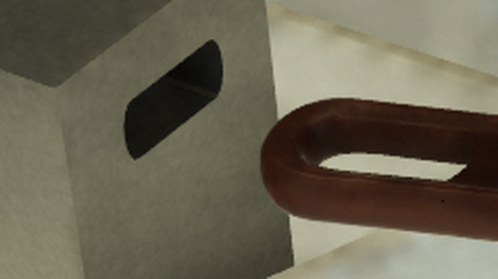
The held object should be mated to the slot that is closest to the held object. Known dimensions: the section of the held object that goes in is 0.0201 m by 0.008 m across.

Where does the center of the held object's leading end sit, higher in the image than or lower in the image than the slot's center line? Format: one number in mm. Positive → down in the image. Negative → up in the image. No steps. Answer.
2.4

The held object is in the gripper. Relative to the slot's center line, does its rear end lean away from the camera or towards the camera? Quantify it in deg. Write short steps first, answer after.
If it were straight, the held object would be seen about 57° from end-on
It's seen about 64° from end-on
Its rear end leans 64 - 57 = 7° away from the camera, so its leading end points towards the camera
So: Away, 7°

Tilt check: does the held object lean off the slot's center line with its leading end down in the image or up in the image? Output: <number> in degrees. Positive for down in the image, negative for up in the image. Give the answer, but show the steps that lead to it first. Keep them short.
Leading end at (266, 150)
30 mm back along its center line: (472, 177)
If it were straight, that would be at (450, 215)
The difference has a component of 42.9 px up in the image
At about 7.68 px/mm, that's 42.9 / 7.68 = 5.6 mm
Its rear end leans asin(5.6 / 30) = 11° that way, so its leading end points down in the image
So: 11

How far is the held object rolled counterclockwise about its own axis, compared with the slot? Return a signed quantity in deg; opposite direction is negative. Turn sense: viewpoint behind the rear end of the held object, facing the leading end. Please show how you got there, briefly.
Across its leading end, its midline runs from (261, 128) to (271, 172)
Matched to the slot, that would run from (262, 126) to (270, 174)
So it's rolled about 5° counterclockwise
So: 5

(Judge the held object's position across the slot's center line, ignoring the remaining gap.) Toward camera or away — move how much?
4.2 mm toward the camera.
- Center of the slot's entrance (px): (174, 99)
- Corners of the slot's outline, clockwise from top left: (120, 108), (219, 32), (225, 90), (128, 167)
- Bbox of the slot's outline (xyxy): [120, 32, 225, 167]
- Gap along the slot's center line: 14.2 mm
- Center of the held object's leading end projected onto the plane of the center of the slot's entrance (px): (184, 121)
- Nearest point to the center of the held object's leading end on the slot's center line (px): (256, 127)
